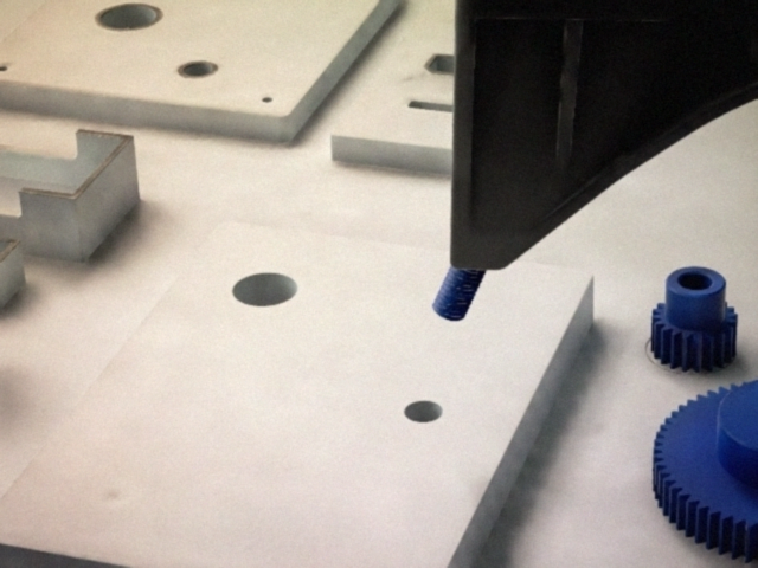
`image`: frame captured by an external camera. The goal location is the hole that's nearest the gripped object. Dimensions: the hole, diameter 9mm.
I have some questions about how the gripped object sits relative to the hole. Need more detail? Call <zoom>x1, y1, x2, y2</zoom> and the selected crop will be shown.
<zoom>340, 220, 600, 480</zoom>
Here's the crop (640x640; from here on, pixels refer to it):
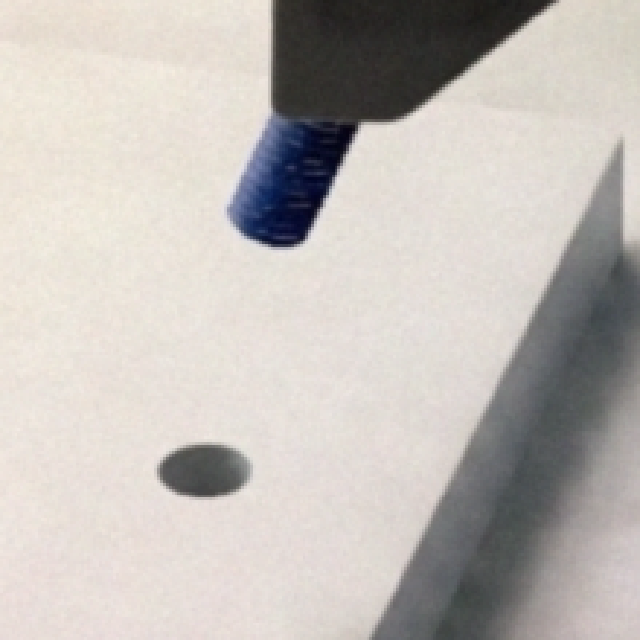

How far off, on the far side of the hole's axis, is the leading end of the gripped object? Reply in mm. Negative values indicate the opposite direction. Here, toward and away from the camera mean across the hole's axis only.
-0.6

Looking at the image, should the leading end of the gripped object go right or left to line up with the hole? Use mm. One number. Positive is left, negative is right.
6.6

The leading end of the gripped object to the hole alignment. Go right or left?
left

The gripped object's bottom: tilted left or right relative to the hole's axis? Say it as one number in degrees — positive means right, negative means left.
-22

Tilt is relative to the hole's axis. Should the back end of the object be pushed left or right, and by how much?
Left, 22°

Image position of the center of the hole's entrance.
[205, 470]

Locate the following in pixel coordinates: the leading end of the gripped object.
[266, 224]

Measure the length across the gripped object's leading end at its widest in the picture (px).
86 px

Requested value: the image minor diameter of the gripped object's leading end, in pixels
44 px

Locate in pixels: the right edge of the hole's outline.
[252, 468]

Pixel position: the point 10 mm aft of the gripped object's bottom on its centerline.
[305, 140]

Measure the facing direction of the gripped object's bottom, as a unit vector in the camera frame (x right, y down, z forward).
[-0.35, 0.78, 0.52]

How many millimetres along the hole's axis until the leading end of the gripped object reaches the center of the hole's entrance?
28.2 mm

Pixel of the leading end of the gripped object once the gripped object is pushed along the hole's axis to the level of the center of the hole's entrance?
[273, 471]
